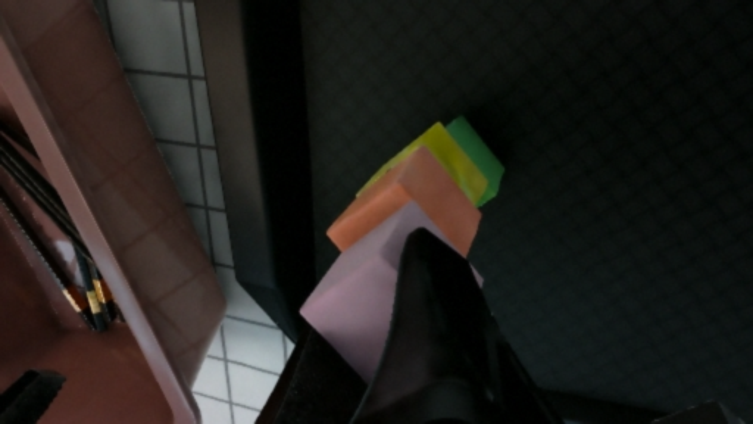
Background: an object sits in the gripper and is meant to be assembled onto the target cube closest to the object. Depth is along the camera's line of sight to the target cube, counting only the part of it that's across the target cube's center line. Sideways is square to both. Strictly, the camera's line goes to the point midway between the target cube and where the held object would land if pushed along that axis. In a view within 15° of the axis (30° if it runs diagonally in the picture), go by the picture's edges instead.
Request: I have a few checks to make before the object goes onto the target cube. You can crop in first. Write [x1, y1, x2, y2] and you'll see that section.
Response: [200, 100, 510, 410]
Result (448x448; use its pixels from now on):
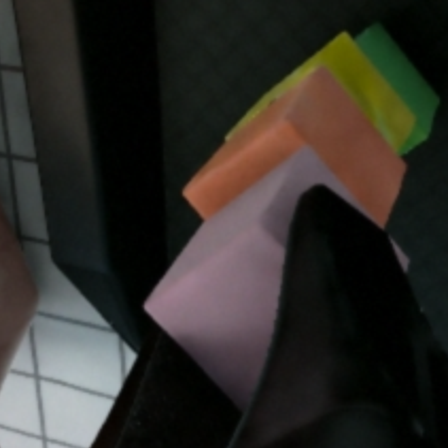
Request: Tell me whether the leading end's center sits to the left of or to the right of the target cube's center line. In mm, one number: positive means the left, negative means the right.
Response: -7.8
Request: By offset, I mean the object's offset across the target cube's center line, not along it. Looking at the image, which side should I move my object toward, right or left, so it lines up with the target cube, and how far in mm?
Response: Left, 7.8 mm
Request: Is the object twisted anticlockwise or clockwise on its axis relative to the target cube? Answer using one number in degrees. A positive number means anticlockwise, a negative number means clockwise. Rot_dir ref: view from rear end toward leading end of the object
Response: 1
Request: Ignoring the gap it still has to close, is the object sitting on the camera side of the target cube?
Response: No
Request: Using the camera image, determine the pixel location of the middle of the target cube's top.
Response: (278, 213)
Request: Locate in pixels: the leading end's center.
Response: (303, 240)
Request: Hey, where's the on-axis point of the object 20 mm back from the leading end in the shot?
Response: (278, 290)
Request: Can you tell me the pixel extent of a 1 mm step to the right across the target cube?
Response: 4.4
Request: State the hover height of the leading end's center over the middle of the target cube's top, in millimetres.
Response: 2.6
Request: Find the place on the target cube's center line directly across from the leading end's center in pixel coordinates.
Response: (275, 219)
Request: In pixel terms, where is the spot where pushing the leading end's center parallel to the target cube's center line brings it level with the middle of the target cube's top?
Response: (306, 234)
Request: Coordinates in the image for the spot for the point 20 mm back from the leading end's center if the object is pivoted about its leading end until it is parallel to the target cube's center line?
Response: (276, 289)
